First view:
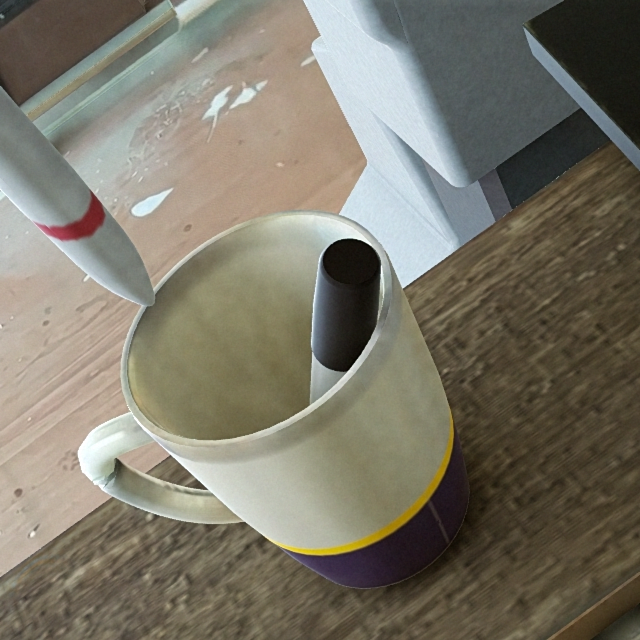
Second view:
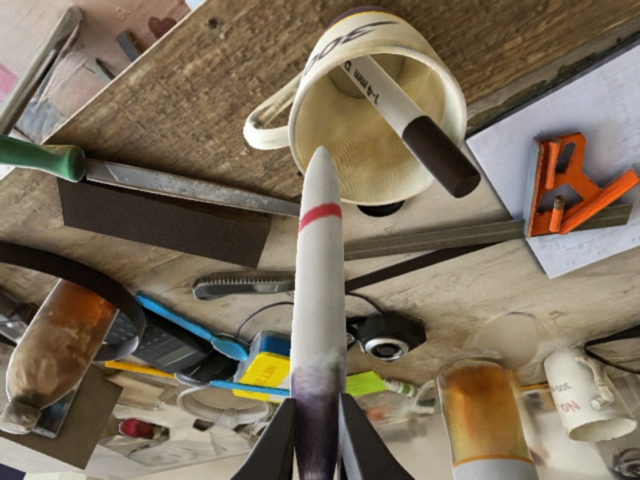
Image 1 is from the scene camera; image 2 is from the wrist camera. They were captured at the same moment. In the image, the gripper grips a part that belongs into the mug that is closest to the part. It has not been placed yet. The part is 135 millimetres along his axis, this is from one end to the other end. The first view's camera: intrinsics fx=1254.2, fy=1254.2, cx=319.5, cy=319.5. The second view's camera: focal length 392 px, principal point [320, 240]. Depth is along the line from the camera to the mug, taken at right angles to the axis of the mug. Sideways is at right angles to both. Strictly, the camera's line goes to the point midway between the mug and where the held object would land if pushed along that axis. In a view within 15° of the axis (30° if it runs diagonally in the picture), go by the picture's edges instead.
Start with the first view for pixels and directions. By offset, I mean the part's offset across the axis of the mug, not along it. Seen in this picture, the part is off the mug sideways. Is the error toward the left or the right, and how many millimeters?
Toward the left, 19.8 mm

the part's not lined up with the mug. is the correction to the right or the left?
to the right

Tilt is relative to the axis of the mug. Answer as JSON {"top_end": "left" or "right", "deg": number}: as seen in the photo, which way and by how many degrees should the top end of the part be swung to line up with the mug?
{"top_end": "right", "deg": 3}

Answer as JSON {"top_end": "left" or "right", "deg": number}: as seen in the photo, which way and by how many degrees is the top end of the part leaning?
{"top_end": "left", "deg": 3}

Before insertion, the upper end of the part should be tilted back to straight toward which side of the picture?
Right

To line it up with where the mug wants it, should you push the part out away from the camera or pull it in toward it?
Pull in

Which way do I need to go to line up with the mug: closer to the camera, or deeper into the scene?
Closer to the camera.

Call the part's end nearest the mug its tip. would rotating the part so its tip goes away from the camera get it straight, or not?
no

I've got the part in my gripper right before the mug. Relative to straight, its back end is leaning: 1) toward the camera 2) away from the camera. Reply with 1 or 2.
1

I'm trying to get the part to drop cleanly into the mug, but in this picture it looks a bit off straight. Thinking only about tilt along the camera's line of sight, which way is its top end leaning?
Toward the camera
